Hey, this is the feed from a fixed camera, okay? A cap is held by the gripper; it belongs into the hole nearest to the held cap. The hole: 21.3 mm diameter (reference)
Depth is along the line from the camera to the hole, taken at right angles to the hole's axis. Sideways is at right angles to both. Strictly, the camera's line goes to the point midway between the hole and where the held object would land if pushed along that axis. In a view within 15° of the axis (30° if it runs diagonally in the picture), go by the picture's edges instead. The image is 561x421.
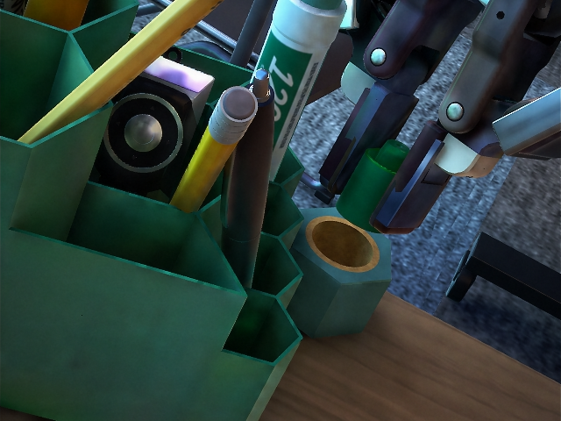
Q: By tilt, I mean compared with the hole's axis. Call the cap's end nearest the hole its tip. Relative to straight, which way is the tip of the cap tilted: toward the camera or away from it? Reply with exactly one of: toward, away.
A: toward

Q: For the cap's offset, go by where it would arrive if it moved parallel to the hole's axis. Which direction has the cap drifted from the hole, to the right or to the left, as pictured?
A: It has drifted to the right.

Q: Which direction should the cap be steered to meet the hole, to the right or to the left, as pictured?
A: It should be steered to the left.

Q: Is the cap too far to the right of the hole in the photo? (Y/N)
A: Y

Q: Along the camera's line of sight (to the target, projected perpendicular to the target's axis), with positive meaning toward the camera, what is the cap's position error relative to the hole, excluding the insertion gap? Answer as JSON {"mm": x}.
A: {"mm": -2.0}
